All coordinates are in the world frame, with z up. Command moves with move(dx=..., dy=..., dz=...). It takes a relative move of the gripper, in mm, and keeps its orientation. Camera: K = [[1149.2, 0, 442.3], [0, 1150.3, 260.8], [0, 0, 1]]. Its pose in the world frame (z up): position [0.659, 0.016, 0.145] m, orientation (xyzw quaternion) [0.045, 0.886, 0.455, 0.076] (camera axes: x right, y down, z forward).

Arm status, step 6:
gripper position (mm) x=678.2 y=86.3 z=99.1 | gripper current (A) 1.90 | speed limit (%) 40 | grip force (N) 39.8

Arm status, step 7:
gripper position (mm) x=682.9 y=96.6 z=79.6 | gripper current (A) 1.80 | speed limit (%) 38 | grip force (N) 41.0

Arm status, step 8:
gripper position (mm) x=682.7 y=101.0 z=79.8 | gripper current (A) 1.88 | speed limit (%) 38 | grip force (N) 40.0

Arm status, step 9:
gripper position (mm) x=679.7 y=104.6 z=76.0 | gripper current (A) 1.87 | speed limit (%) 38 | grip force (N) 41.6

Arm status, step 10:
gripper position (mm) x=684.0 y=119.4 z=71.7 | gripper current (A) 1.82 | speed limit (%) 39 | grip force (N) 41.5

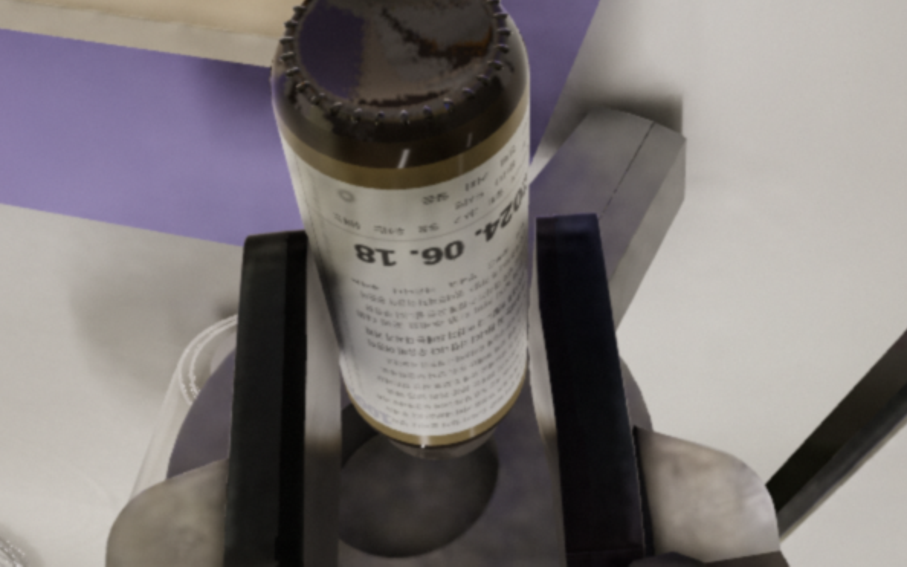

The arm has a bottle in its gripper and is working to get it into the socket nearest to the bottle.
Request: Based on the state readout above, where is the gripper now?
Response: x=684.0 y=119.4 z=71.7
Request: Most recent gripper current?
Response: 1.82 A
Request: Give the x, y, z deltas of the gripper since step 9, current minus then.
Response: x=4.3 y=14.8 z=-4.3
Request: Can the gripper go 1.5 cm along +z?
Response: move(dx=0.0, dy=0.0, dz=15.0)
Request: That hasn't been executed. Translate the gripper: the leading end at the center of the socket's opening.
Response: move(dx=6.5, dy=11.2, dz=4.8)
